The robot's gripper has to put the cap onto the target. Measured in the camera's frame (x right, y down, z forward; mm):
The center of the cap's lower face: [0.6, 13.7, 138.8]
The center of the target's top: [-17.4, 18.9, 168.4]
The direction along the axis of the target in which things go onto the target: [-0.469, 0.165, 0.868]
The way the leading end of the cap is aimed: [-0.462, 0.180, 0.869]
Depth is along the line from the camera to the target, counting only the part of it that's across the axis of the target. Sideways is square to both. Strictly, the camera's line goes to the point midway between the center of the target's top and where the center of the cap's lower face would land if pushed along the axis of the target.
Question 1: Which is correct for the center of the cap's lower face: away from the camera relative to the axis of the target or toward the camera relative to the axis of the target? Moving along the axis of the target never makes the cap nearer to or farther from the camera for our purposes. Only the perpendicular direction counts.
away

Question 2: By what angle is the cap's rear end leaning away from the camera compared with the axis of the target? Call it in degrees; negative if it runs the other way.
0

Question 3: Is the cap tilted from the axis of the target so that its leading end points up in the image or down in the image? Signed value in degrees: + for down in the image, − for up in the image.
1

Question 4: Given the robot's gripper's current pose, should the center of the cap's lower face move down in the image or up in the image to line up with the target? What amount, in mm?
up, 0.7 mm
